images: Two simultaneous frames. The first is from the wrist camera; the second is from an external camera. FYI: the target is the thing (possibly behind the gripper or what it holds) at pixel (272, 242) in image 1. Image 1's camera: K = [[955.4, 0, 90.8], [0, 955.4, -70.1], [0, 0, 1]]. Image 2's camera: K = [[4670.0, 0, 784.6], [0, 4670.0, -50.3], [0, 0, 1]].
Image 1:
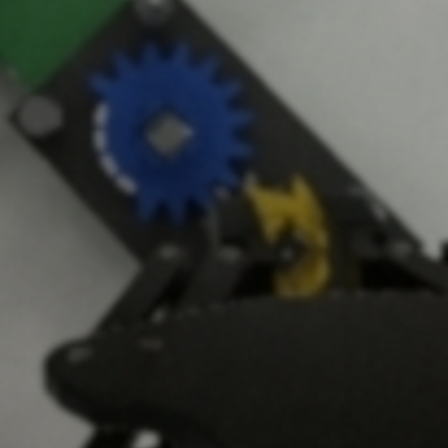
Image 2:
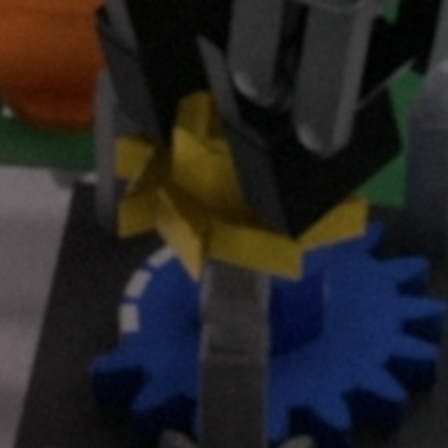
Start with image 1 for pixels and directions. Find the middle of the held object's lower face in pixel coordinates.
[281, 248]

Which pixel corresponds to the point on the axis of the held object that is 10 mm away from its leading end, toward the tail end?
[288, 252]

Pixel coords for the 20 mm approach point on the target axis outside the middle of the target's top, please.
[287, 256]

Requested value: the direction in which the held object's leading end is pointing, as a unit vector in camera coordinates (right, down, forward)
[0.04, 0.23, 0.97]

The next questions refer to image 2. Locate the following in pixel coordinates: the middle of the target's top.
[234, 277]

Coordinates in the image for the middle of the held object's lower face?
[238, 205]

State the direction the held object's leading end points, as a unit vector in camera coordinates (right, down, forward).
[-0.12, 0.82, 0.56]

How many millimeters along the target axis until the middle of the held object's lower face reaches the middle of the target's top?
11.4 mm

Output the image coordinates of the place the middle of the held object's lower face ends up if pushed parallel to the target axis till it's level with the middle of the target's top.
[237, 276]

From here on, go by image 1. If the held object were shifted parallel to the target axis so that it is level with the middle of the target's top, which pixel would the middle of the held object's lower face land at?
[273, 240]

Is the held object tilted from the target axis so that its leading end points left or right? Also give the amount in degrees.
0°

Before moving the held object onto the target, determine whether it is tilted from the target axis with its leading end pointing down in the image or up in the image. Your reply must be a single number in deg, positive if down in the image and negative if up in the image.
+4

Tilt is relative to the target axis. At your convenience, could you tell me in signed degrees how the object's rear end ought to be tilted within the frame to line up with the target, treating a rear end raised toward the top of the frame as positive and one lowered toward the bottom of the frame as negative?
-4°

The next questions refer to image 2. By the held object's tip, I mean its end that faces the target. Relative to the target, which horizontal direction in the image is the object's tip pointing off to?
Left

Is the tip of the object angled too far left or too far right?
Too far left
